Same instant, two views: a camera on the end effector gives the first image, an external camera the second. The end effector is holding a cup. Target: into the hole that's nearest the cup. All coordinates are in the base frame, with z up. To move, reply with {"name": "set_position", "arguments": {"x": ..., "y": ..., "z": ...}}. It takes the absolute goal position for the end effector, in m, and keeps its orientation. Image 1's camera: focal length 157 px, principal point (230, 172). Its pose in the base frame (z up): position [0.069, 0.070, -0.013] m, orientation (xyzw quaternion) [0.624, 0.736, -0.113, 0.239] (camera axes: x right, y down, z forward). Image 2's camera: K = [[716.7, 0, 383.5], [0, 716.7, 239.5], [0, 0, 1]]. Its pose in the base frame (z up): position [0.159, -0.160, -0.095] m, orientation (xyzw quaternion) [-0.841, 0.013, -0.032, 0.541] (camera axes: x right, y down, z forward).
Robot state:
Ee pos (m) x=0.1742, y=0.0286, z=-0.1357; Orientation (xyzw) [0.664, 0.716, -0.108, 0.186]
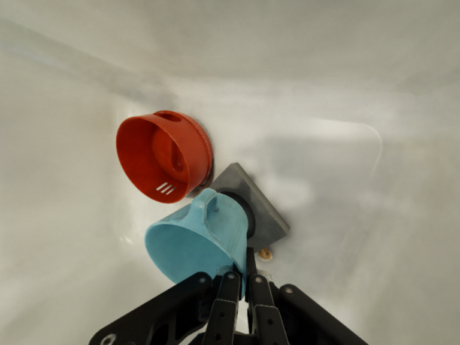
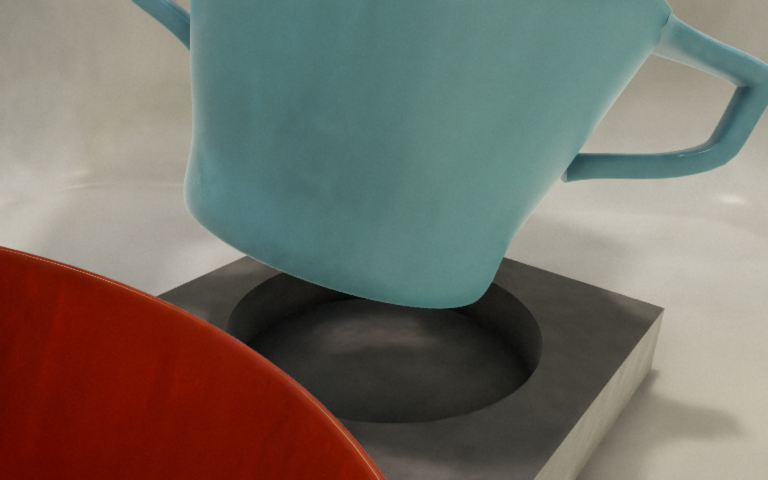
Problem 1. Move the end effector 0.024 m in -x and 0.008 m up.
{"name": "set_position", "arguments": {"x": 0.1502, "y": 0.0286, "z": -0.1277}}
